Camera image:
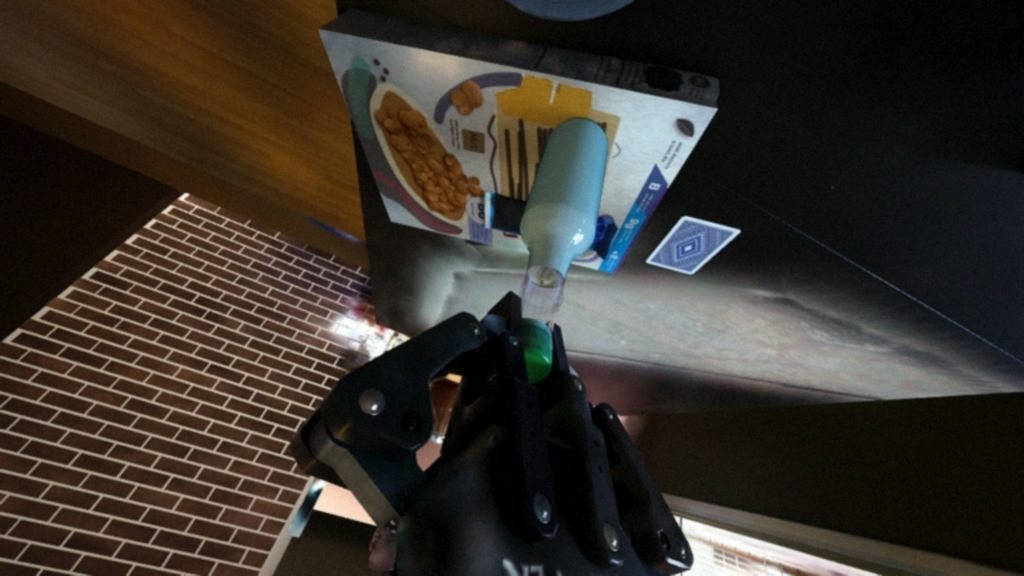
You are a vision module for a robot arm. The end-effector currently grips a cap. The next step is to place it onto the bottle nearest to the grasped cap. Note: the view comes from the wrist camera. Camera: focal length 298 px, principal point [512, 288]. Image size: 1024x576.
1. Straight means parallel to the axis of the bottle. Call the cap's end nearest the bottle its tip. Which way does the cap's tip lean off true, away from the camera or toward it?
Away

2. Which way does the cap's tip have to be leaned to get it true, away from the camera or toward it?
Toward

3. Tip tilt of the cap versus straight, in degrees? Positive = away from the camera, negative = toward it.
+23°

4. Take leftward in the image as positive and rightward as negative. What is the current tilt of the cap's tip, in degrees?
8°

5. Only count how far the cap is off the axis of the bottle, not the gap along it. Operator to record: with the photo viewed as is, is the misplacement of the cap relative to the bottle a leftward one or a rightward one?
Leftward

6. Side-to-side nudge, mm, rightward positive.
2.3 mm

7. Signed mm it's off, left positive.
2.3 mm
